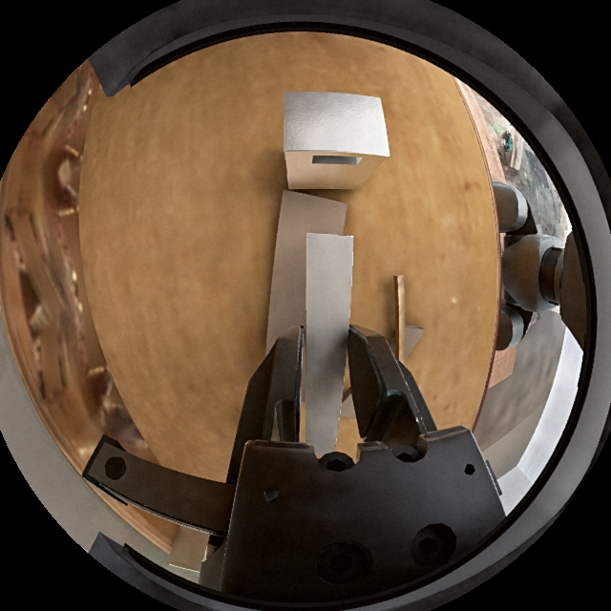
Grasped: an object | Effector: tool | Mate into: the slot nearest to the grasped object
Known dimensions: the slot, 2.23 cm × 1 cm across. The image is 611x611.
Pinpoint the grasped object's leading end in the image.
(330, 234)
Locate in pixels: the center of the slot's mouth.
(336, 160)
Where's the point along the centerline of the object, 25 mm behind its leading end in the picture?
(328, 290)
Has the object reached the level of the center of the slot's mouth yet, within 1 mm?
no
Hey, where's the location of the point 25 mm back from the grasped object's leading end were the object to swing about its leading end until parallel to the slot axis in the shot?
(331, 290)
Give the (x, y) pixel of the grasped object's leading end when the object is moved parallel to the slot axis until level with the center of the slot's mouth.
(326, 158)
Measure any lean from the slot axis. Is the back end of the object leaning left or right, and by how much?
Left, 3°
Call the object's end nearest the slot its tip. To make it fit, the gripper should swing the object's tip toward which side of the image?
Left
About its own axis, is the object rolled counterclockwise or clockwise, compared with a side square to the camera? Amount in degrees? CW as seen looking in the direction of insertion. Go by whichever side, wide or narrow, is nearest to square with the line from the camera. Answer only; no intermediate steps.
counterclockwise, 3 degrees
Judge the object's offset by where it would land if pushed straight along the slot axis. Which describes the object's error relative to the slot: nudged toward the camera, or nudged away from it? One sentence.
It's nudged toward the camera.
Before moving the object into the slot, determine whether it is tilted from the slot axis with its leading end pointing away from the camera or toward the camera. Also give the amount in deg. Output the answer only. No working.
toward, 1 degree
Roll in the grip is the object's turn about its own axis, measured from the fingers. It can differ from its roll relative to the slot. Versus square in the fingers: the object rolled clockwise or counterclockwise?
counterclockwise
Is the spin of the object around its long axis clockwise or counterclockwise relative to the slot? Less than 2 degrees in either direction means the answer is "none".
counterclockwise
